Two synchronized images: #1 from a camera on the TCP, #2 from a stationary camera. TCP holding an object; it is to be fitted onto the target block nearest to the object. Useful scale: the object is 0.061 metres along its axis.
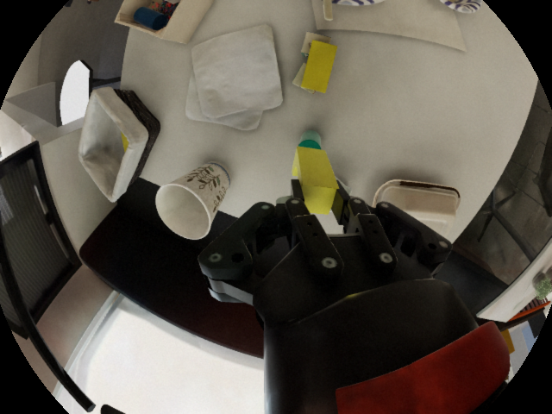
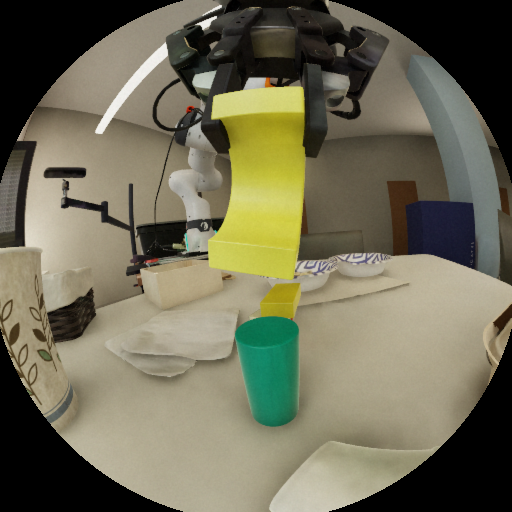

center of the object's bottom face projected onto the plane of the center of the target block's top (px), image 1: [309, 151]
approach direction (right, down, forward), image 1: [0.18, -0.54, 0.82]

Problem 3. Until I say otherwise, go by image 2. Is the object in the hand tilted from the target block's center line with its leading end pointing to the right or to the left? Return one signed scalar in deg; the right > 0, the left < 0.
-8.2

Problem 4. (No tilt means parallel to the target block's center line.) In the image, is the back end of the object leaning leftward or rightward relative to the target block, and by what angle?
Rightward, 8.2°
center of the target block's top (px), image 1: [309, 151]
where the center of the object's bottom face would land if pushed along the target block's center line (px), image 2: [266, 329]
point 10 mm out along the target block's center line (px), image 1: [308, 154]
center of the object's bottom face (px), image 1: [308, 160]

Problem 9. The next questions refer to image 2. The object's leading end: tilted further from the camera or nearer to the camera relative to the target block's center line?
further

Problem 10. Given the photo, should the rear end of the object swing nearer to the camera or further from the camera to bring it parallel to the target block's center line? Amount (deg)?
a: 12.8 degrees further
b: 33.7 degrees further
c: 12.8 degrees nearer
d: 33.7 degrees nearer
a
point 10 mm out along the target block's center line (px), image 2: [264, 308]
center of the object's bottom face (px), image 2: [259, 260]

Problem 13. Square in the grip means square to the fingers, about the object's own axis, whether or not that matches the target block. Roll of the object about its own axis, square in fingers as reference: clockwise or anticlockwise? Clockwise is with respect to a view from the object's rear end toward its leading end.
clockwise
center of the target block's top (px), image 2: [266, 329]
